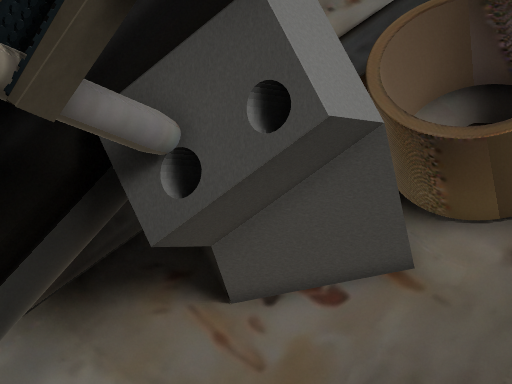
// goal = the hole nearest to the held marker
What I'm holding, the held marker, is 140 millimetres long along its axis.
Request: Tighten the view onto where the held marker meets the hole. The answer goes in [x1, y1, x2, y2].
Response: [40, 70, 240, 270]
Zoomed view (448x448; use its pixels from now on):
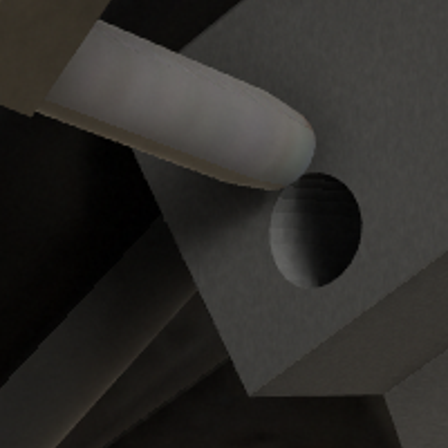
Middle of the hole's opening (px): (315, 231)
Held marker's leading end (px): (283, 151)
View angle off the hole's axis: 35.7°
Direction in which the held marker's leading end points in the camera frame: [0.45, 0.16, 0.88]
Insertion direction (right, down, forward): [0.54, 0.02, 0.84]
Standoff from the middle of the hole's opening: 4 mm
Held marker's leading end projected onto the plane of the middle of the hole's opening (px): (297, 153)
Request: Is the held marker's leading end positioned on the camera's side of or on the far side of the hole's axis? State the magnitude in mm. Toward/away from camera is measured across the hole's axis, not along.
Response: Far side, 5 mm
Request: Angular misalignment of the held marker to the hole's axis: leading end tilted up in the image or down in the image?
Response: Down
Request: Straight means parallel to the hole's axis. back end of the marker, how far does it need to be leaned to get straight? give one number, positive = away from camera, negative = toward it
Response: +5.3°
